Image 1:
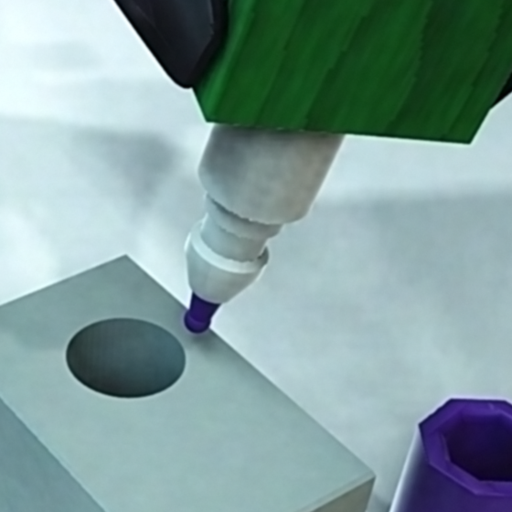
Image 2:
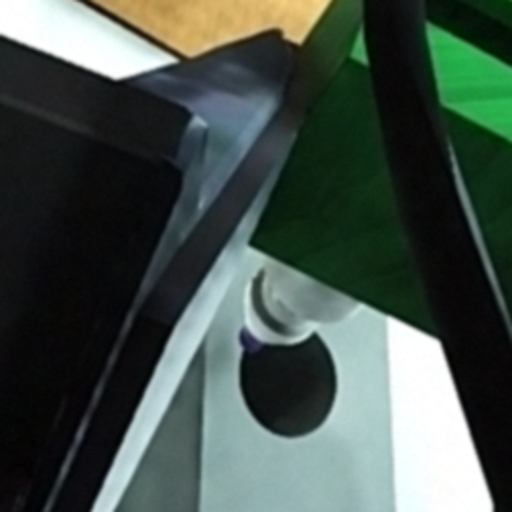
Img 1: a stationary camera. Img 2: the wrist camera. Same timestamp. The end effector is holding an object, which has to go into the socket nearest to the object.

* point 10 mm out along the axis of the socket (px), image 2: (328, 362)

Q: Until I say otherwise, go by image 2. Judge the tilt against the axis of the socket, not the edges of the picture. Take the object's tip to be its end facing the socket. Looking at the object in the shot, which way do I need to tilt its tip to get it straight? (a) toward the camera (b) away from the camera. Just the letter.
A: a
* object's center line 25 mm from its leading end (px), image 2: (322, 261)
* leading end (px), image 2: (247, 342)
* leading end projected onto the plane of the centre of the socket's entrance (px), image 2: (236, 347)

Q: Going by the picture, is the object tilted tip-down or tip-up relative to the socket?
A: tip-down

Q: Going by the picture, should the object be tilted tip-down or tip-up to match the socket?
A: tip-up
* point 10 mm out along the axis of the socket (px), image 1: (130, 295)
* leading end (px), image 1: (193, 329)
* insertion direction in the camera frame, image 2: [-0.55, 0.44, 0.71]

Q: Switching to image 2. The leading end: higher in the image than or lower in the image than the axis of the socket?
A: higher

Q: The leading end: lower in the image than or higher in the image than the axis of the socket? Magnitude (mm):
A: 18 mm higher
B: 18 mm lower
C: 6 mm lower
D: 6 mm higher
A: D

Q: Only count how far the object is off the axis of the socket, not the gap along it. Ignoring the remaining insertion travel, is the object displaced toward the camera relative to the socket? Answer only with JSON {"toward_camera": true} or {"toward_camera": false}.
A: {"toward_camera": true}
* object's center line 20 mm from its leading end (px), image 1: (245, 208)
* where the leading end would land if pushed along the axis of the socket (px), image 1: (191, 347)
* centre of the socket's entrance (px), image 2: (289, 377)
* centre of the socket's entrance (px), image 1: (125, 356)

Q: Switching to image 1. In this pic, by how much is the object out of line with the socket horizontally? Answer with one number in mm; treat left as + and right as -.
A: -8 mm

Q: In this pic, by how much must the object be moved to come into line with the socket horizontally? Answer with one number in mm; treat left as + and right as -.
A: +8 mm
